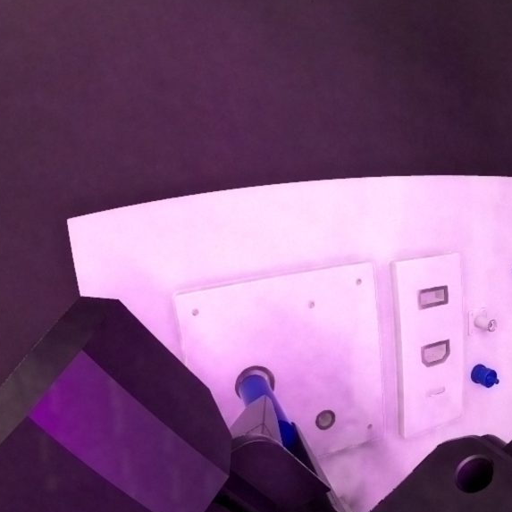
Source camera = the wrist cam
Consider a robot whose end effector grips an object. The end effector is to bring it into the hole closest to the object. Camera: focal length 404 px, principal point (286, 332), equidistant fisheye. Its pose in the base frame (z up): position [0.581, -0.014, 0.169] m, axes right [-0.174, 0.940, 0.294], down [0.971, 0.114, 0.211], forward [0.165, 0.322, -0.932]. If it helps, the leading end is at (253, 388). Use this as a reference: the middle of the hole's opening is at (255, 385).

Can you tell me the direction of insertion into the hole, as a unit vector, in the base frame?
[0.00, 0.00, -1.00]

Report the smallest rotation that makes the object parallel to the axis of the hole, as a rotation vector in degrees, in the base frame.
[-1, -5, 0]

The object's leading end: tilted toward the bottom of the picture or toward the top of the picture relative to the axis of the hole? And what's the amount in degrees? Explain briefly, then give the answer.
Leading end at (253, 388)
10 mm back along its center line: (257, 396)
If it were straight, that would be at (258, 395)
The difference has a component of 1.5 px toward the bottom of the picture
At about 1.85 px/mm, that's 1.5 / 1.85 = 0.8 mm
Its tail end leans asin(0.8 / 10) = 5° that way, so its leading end points toward the top of the picture
=> up, 5°

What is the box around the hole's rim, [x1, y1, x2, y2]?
[239, 370, 270, 400]

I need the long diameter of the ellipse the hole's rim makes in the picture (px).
32 px

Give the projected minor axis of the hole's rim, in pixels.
29 px

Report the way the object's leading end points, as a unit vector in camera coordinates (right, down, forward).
[-0.27, -0.29, 0.92]

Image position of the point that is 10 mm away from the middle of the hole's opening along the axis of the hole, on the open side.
(259, 391)

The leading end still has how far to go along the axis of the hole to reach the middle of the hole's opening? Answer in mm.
4.8 mm

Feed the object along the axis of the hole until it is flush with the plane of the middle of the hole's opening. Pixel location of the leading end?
(251, 385)
